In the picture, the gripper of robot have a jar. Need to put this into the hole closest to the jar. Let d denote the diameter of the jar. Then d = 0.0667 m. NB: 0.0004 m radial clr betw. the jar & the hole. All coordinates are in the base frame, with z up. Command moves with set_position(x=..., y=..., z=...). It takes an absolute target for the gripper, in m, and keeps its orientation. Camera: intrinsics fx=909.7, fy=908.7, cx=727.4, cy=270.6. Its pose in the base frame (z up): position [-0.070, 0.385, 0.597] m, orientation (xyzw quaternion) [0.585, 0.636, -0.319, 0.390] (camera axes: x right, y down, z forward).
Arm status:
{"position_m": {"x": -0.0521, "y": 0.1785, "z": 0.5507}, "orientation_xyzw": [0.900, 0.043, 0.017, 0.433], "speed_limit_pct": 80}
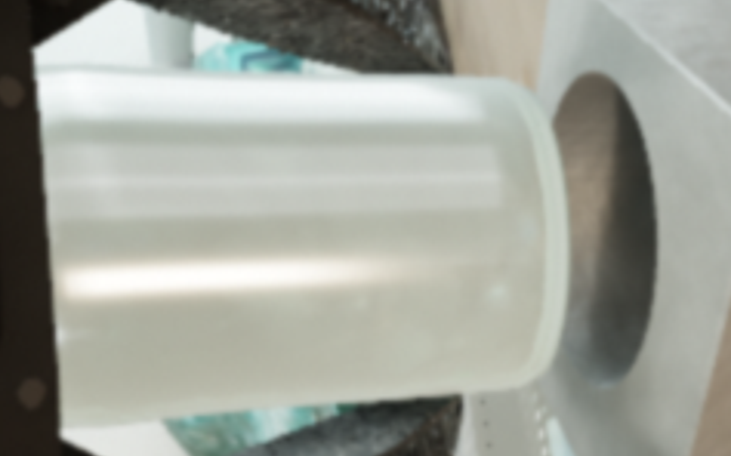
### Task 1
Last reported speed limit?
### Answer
80%

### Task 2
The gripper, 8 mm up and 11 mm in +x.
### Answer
set_position(x=-0.0411, y=0.1785, z=0.5587)
